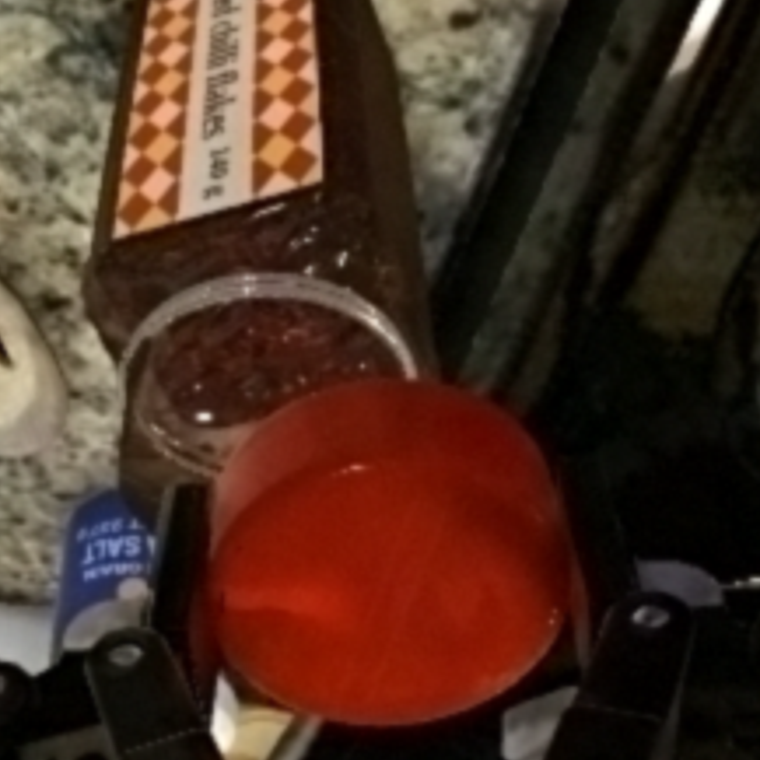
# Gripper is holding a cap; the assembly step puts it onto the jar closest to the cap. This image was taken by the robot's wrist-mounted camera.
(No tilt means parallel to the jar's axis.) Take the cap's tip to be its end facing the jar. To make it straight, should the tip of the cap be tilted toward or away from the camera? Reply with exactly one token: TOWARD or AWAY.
TOWARD
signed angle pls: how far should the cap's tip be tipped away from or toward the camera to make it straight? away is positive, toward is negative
-16°
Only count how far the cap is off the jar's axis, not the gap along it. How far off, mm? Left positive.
-19.2 mm
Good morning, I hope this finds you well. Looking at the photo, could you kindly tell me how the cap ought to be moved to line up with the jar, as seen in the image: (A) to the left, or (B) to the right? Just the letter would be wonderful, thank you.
A
